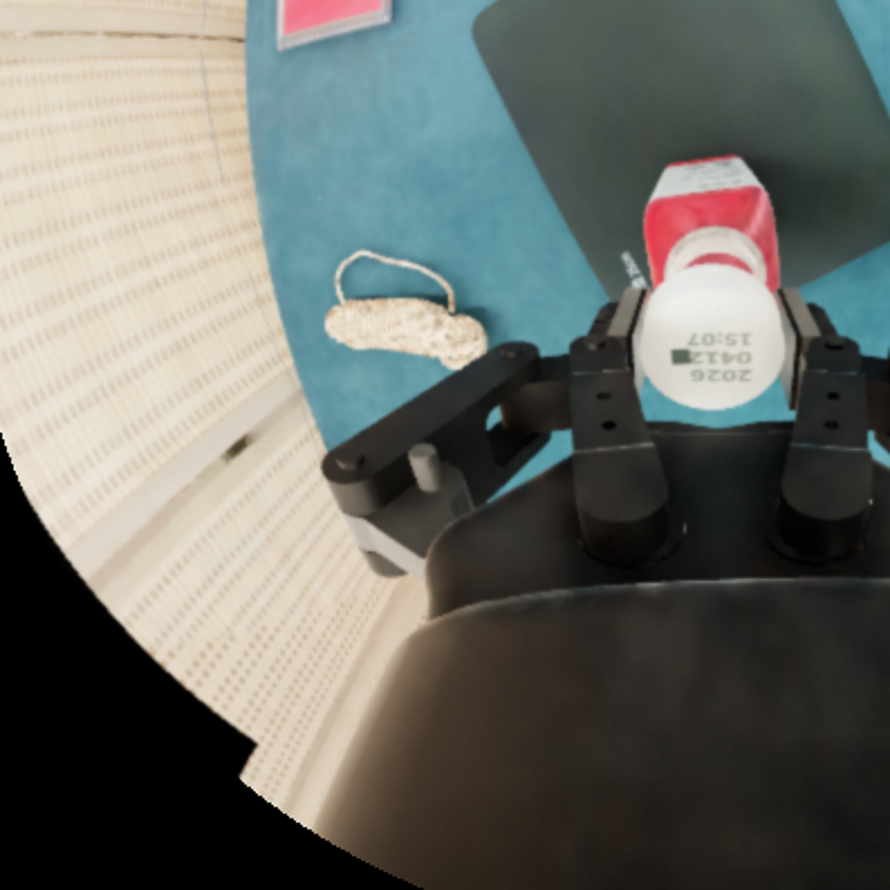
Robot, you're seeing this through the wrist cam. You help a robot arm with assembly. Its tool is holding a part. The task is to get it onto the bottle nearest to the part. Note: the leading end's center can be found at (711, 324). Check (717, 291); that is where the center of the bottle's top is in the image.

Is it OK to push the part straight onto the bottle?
No. Swing the part's rear end 6.0° toward the camera, pivoting on its leading end. Move the part 0.24 cm right and 0.31 cm away from the camera. Then guide it straight on.

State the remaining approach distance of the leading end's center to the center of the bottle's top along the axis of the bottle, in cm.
3.44 cm

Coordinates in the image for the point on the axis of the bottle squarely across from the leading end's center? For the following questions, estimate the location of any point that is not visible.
(720, 333)
